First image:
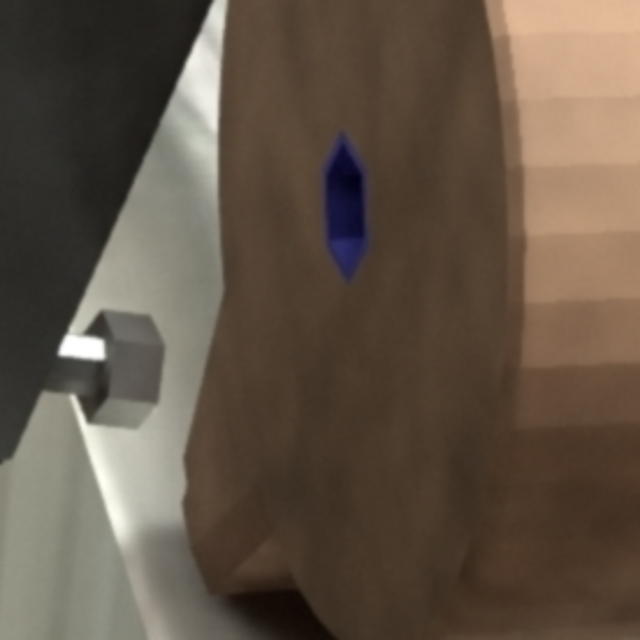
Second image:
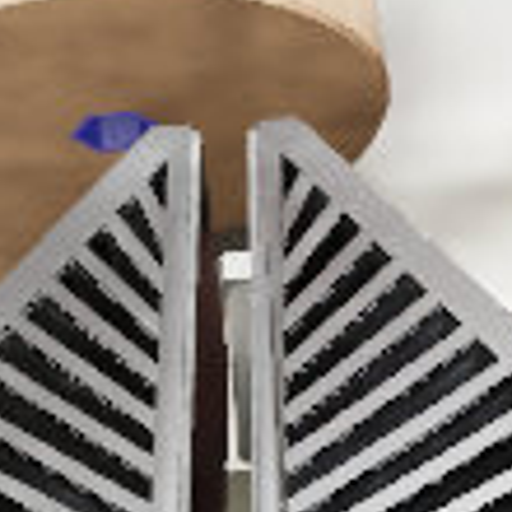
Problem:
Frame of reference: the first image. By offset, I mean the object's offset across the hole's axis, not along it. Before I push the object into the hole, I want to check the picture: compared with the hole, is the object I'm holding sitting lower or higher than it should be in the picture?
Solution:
lower
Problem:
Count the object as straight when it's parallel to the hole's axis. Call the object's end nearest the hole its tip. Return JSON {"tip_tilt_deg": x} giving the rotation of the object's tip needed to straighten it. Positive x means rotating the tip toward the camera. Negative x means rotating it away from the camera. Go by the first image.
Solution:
{"tip_tilt_deg": 6}
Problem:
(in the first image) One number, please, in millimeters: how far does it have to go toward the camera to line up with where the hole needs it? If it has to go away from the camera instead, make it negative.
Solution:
-5.7 mm
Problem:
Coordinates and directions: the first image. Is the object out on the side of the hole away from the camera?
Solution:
No
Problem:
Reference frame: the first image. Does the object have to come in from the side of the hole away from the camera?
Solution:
No
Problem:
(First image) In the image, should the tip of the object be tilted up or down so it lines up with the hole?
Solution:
up
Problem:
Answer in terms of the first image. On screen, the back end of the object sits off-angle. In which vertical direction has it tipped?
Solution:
Up
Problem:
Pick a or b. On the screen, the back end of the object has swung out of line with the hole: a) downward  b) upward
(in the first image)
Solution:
b
